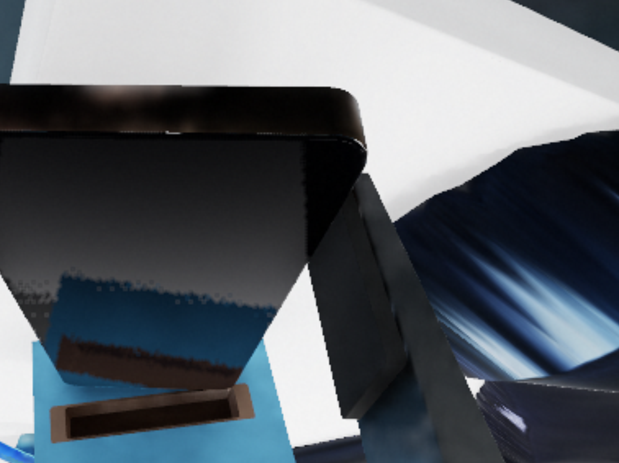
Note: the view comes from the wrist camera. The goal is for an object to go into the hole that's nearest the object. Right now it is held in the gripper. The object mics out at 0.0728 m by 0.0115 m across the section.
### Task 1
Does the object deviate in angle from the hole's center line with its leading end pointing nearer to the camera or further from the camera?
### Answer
Further

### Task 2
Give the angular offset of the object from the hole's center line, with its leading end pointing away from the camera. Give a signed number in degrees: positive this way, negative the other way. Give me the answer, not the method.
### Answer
4

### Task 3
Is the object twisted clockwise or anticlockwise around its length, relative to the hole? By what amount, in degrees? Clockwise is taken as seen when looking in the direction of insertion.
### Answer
Clockwise, 9°

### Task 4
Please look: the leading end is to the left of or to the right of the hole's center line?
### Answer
Left

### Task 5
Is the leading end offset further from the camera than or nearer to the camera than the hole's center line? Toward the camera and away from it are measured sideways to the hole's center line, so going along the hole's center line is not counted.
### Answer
Further
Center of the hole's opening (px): (151, 412)
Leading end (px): (148, 375)
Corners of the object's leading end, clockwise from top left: (74, 361), (224, 364), (225, 390), (71, 386)
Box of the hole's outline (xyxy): [64, 387, 240, 438]
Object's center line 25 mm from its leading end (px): (148, 358)

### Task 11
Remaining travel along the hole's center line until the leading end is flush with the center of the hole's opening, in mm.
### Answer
Can't tell exactly at this size: roughly 0 to 20 mm. A closer look would help.
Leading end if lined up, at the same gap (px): (152, 409)
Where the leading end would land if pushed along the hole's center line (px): (148, 378)
